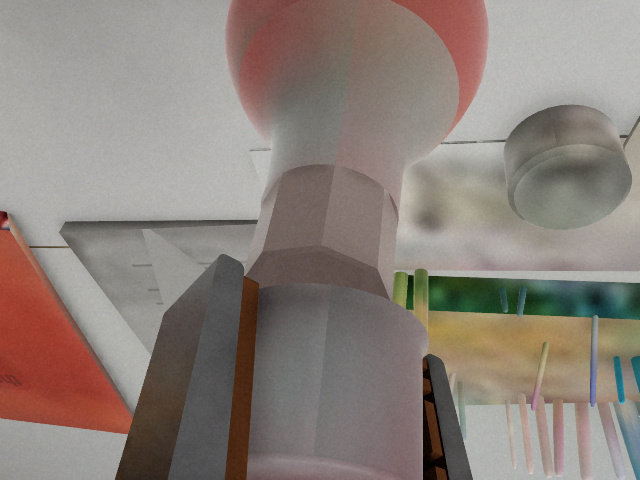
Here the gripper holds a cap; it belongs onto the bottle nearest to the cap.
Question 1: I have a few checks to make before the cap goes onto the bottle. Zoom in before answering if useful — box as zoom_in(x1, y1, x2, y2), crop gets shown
zoom_in(140, 130, 490, 480)
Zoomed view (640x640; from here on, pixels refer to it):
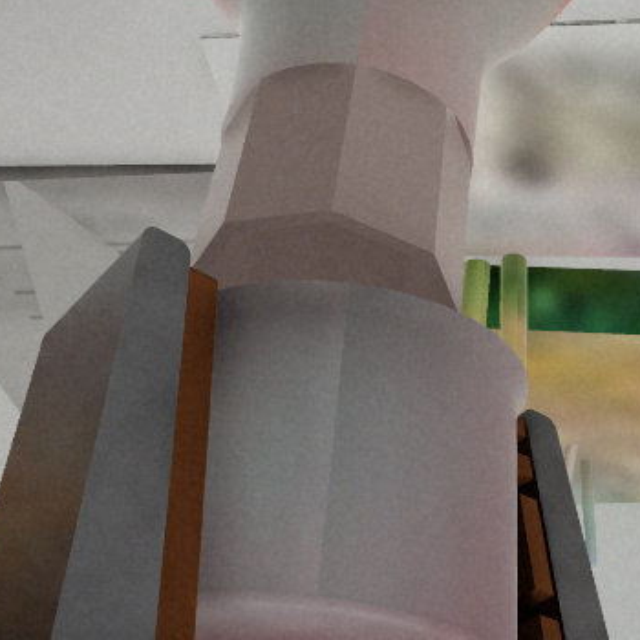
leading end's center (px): [335, 382]
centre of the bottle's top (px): [321, 299]
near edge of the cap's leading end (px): [354, 283]
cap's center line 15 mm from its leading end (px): [315, 563]
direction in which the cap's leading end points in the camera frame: [0.10, -0.80, 0.59]
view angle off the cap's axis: 64 degrees
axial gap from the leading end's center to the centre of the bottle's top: 8.2 mm
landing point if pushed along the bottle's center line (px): [347, 302]

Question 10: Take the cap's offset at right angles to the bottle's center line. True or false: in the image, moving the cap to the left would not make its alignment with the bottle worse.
True

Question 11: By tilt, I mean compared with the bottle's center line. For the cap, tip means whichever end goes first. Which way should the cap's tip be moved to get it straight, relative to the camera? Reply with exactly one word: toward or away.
away

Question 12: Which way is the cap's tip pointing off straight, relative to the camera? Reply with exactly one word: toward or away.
toward

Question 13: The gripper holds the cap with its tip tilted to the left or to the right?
The tip is tilted to the left.

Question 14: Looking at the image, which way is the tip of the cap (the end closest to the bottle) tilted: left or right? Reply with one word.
left

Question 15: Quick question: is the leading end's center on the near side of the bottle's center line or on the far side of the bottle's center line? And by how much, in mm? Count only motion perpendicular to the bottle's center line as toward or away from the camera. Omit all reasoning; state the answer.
near side, 0.3 mm

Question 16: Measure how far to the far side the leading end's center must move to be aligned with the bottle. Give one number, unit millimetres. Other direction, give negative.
+0.3
